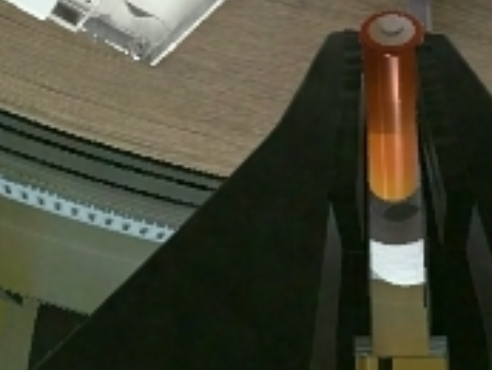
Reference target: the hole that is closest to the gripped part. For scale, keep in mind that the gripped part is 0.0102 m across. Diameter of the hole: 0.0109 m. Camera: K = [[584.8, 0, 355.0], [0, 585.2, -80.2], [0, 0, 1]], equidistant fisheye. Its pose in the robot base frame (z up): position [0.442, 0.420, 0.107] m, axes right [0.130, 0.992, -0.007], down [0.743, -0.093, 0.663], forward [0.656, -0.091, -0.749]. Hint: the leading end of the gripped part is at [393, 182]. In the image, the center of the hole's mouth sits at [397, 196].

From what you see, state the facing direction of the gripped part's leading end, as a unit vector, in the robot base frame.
[0.98, -0.07, 0.18]
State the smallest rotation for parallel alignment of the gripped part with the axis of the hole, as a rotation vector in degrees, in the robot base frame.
[0, 11, 4]
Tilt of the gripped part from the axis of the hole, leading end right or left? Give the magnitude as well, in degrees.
6° left
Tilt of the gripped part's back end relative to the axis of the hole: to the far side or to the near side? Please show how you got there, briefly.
If it were straight, the gripped part would be seen about 23° from end-on
It's seen about 33° from end-on
Its back end leans 33 - 23 = 10° to the far side, so its leading end points to the near side
=> far side
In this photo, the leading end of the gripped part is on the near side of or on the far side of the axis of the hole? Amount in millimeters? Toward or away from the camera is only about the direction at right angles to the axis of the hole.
1.9 mm to the far side
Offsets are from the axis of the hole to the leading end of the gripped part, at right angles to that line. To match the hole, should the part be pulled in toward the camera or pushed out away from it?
Pulled in
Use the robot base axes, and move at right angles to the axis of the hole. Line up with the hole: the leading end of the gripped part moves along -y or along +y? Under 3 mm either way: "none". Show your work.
Move right ≈ 0.1 mm, along [0.00, 0.99, -0.15]
Move to the far side ≈ -1.9 mm, along [0.00, -0.15, -0.99]
y: 0.1 × 0.99 + -1.9 × -0.15 = 0.4 mm
=> none
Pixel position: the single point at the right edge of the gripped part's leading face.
[418, 178]
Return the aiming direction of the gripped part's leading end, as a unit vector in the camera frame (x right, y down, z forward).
[0.05, 0.86, 0.51]
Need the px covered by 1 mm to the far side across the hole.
4.2
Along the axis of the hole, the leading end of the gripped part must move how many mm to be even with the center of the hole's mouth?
3.5 mm
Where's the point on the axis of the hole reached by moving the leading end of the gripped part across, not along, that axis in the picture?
[396, 190]
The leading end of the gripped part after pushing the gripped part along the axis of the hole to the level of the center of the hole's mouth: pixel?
[395, 188]
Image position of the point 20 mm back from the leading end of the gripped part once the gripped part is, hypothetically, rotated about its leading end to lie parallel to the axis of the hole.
[385, 140]
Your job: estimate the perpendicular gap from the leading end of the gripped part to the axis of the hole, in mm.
1.9
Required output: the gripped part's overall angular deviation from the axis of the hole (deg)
11
